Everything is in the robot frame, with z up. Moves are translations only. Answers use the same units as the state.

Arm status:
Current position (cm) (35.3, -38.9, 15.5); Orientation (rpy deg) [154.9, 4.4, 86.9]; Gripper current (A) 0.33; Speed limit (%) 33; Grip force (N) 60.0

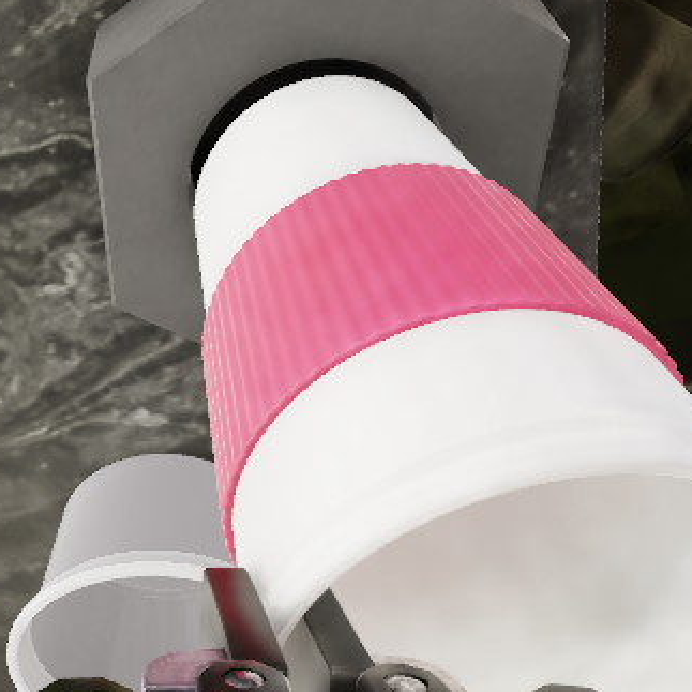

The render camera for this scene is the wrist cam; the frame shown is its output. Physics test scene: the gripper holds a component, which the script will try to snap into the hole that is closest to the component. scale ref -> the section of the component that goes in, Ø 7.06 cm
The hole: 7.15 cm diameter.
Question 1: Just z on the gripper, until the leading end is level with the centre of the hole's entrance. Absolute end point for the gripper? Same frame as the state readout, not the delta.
(35.3, -38.9, 15.0)
